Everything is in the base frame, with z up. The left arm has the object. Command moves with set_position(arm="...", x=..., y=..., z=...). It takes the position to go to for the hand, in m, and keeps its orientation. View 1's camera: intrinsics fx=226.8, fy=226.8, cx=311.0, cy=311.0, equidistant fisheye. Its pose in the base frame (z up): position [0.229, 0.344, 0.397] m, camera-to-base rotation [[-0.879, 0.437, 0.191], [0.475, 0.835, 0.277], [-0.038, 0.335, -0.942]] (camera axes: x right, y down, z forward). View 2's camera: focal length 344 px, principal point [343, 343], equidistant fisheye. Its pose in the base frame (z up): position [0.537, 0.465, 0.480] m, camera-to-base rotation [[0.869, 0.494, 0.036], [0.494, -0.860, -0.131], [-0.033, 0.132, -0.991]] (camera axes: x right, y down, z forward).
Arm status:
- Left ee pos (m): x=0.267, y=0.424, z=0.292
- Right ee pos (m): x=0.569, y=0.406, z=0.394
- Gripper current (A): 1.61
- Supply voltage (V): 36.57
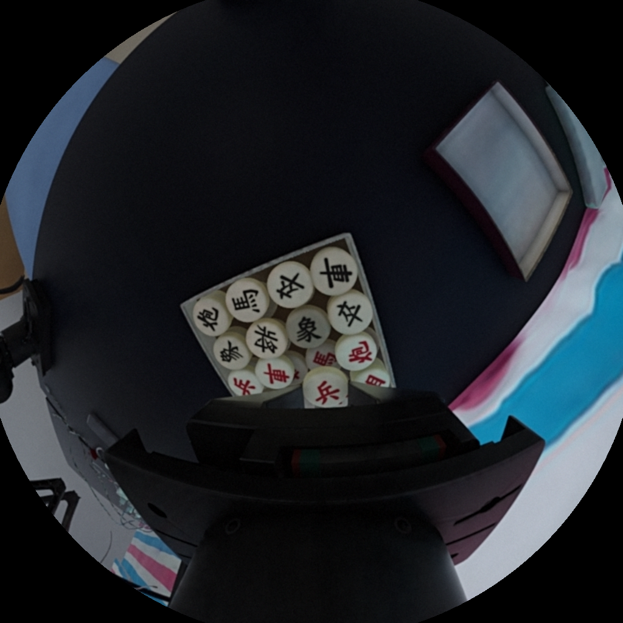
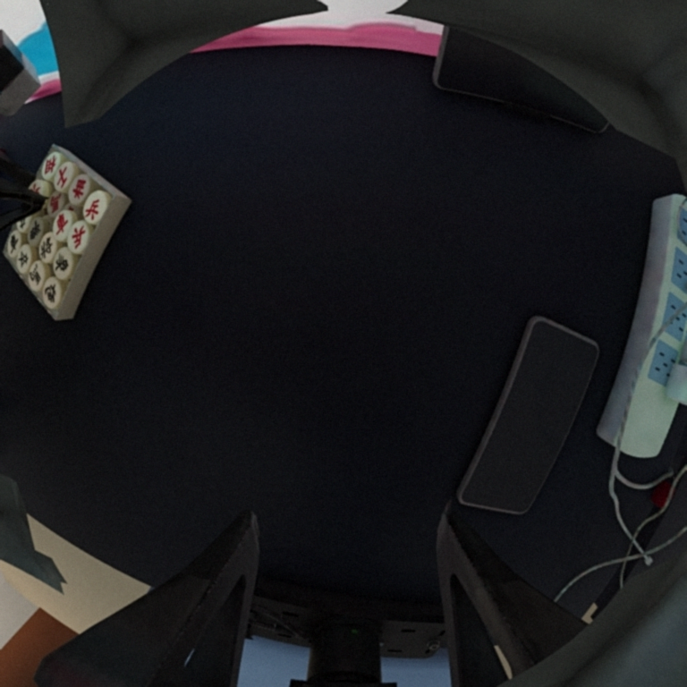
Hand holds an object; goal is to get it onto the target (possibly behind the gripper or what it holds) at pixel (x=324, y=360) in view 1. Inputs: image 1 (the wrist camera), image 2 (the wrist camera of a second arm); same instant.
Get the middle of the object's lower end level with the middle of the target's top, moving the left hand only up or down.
set_position(arm="left", x=0.267, y=0.424, z=0.271)
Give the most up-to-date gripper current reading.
1.61 A
